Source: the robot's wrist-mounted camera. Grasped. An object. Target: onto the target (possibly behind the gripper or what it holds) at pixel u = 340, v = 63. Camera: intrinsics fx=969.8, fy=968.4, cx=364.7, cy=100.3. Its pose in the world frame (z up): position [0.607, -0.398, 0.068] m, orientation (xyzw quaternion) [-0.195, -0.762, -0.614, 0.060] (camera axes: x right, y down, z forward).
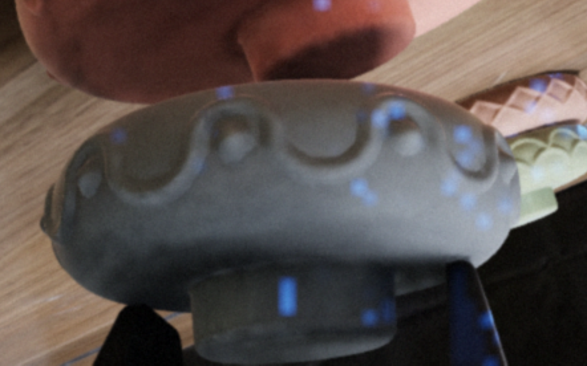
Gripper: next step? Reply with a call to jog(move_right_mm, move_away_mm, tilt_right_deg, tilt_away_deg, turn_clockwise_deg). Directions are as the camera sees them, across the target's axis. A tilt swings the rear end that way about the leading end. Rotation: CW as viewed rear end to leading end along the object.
jog(11.9, 10.8, 14, 8, 0)

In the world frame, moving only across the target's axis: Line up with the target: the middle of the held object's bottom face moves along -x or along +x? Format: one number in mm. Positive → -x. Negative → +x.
9.4

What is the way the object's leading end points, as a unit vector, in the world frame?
[-0.20, 0.19, -0.96]

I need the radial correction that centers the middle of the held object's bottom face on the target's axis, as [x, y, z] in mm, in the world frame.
[-9.4, 13.1, 0.0]

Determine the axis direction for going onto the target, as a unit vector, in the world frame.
[0.00, 0.00, -1.00]

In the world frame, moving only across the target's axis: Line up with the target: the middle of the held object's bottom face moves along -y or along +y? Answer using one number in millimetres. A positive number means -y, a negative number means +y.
-13.1
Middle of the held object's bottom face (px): (284, 154)
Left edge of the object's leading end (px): (84, 177)
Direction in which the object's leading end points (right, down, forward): [-0.09, -0.92, 0.38]
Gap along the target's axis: 13.0 mm
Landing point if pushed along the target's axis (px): (255, 69)
